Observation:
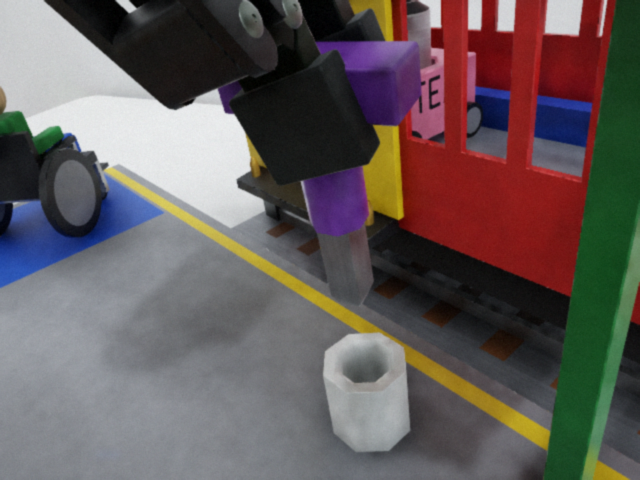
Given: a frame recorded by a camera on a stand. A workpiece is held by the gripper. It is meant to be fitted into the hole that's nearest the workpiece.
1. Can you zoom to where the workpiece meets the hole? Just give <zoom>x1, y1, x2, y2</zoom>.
<zoom>250, 150, 570, 470</zoom>
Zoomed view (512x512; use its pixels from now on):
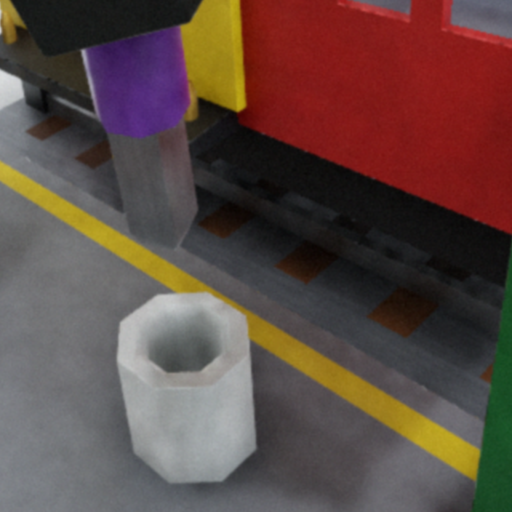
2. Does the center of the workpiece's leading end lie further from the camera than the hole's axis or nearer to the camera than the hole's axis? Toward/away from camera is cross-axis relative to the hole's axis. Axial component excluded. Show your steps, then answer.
Bottom at [166, 234], hole at [182, 336]
Gap along the axis ≈ 24.0 mm
Pushed straight in, it lands at [180, 346]
Its miss has a component of 9.5 px nearer to the camera
Scale that way ≈ 4.37 px/mm
Offset = 9.5 / 4.37 = 2.2 mm
Final answer: Nearer
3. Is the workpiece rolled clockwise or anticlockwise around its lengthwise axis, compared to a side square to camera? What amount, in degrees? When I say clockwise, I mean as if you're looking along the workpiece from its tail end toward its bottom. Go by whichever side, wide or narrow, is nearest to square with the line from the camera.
32° clockwise
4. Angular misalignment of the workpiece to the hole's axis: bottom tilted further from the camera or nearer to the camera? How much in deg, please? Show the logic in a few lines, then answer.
Bottom at [166, 234]
30 mm back along its center line: [136, 73]
If it were straight, that would be at [143, 58]
The difference has a component of 11.7 px nearer to the camera
At about 3.43 px/mm, that's 11.7 / 3.43 = 3.4 mm
Its tail end leans asin(3.4 / 30) = 7° that way, so its bottom points further from the camera
Final answer: 7° further
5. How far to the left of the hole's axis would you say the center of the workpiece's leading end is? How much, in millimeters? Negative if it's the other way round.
+0.5
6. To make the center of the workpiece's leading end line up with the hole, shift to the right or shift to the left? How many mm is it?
0.5 mm right
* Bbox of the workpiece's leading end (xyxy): [137, 215, 195, 255]
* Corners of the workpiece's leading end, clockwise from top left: [155, 215], [195, 224], [177, 255], [137, 245]
